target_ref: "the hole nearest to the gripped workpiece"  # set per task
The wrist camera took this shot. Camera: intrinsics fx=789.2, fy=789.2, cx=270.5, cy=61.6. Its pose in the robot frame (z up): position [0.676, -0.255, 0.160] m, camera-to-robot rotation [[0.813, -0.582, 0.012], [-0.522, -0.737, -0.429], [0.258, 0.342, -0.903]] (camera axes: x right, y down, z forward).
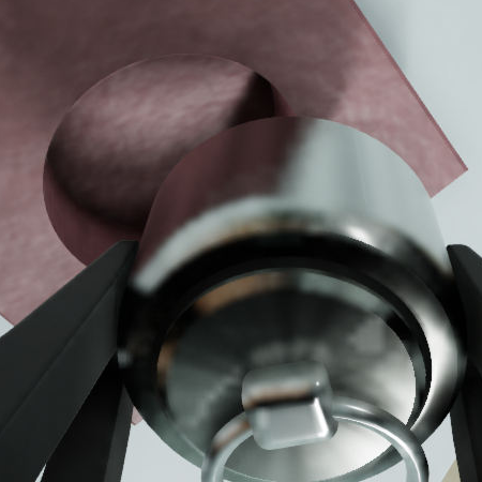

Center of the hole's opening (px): [179, 177]
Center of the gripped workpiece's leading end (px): [292, 245]
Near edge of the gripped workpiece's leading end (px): [246, 119]
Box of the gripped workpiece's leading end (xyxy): [147, 113, 437, 360]
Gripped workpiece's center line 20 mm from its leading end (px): [291, 334]
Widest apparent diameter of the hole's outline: 267 px
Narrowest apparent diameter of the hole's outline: 230 px
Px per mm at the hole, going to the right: 5.9
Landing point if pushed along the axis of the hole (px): [259, 180]
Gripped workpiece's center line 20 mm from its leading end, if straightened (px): [335, 330]

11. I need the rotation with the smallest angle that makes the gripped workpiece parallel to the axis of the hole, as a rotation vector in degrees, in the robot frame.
[9, 14, 0]

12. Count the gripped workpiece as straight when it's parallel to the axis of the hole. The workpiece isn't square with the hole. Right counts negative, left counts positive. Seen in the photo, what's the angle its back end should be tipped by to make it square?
-16°

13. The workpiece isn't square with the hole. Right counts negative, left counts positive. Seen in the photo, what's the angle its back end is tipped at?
16°

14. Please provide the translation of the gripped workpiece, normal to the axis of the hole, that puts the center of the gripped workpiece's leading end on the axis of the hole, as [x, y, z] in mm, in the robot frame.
[-10.4, 9.8, 0.0]

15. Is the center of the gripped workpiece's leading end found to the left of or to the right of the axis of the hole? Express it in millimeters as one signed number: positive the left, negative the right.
-12

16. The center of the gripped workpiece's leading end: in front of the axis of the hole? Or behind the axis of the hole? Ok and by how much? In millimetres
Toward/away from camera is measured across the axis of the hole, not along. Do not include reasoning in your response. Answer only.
Behind, 7 mm

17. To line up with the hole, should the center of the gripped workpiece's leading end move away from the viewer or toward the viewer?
Toward

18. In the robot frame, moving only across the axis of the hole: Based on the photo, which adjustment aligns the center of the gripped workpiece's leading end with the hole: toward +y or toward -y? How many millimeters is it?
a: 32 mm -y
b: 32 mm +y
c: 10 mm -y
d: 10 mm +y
d
